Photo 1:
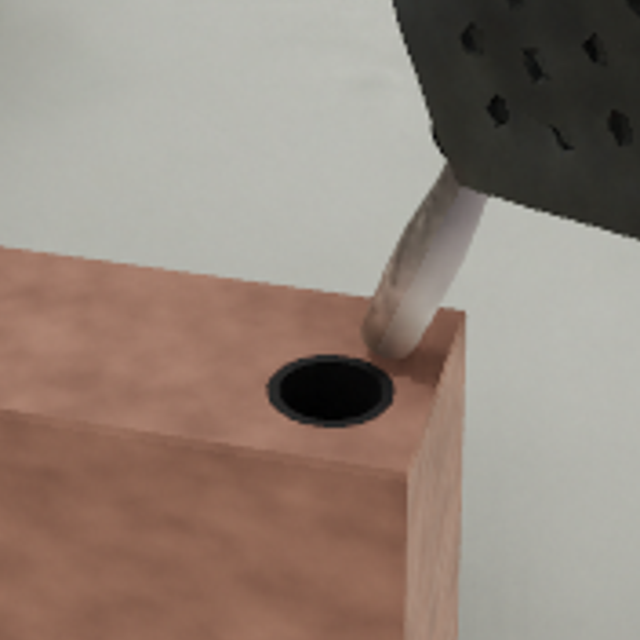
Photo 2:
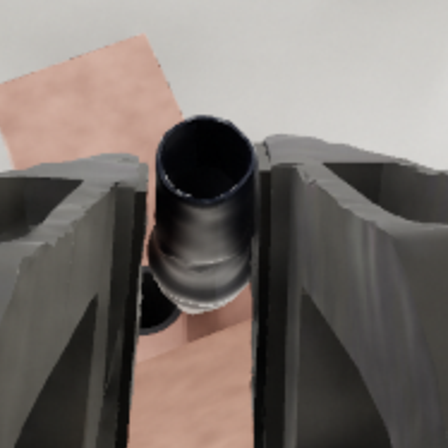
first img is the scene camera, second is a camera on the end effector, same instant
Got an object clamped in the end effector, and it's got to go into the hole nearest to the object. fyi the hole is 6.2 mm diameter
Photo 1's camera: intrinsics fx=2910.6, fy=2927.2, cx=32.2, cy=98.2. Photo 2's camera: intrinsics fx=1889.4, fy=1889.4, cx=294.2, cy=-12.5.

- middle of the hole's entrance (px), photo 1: (330, 390)
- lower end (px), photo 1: (382, 347)
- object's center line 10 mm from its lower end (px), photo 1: (439, 221)
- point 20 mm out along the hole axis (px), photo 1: (331, 100)
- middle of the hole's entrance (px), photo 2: (145, 300)
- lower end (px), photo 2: (193, 298)
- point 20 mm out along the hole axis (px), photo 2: (112, 174)
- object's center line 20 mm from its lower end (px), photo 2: (195, 238)
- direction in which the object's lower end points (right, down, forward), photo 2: [-0.06, 0.40, 0.91]
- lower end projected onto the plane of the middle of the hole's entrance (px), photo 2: (194, 303)
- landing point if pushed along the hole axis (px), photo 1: (382, 357)

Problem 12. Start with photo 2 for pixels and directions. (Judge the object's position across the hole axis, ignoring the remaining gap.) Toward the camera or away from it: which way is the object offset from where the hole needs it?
Toward

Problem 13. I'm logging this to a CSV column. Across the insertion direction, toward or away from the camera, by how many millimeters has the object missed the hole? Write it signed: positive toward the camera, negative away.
2

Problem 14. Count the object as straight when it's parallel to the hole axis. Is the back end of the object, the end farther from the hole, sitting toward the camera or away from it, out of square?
Toward the camera

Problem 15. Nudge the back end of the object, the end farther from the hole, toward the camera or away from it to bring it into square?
Away from it
